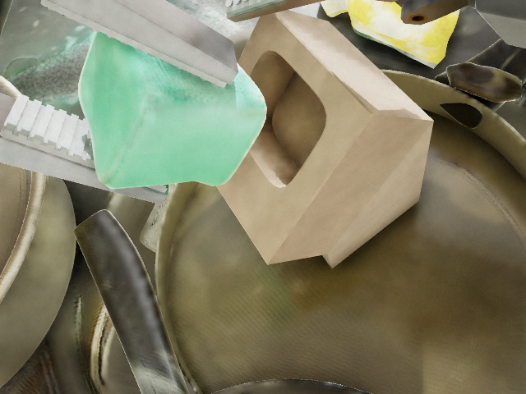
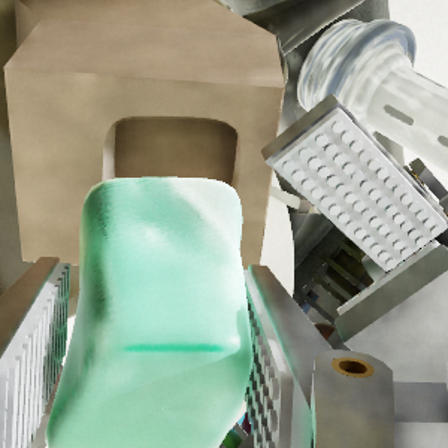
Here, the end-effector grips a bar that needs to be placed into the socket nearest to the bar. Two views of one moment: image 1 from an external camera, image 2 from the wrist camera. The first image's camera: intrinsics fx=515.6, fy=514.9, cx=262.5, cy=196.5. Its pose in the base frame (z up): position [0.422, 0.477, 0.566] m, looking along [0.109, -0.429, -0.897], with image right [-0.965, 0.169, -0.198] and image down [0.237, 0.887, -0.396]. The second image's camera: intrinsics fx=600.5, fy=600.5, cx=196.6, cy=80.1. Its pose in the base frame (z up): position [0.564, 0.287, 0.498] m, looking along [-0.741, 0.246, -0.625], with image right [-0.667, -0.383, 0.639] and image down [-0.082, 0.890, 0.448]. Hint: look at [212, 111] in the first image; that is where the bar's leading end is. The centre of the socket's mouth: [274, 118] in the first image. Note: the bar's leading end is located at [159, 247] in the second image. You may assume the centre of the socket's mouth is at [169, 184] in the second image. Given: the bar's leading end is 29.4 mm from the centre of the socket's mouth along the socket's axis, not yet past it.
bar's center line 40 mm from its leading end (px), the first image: [113, 101]
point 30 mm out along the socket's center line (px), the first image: [213, 114]
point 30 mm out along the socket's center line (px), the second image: [158, 254]
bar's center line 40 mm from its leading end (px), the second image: [149, 397]
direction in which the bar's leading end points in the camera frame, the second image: [-0.01, -0.51, 0.86]
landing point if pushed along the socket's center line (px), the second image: [169, 179]
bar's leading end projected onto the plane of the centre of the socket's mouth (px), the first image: [272, 116]
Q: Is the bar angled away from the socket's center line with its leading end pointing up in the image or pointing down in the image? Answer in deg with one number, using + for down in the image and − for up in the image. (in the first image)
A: 0.6
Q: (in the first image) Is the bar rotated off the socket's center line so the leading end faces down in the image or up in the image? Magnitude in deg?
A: down, 0.6°
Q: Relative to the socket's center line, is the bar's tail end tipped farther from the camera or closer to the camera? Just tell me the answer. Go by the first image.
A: closer
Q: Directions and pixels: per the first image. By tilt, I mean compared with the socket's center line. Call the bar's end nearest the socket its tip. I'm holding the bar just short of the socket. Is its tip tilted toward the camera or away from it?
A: Away from the camera.
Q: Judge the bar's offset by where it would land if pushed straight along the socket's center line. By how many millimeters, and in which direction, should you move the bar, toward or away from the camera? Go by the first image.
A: 1.4 mm toward the camera
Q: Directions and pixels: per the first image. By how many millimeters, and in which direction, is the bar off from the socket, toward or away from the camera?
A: 1.4 mm away from the camera
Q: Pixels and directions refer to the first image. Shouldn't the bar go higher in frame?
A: No
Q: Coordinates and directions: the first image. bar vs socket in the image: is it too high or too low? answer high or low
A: high
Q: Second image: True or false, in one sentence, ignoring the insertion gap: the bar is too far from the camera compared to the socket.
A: False, it is not too far from the camera.
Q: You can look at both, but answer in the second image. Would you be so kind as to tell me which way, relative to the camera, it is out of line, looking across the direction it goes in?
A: Toward the camera
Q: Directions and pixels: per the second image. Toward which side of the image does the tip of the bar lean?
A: Left
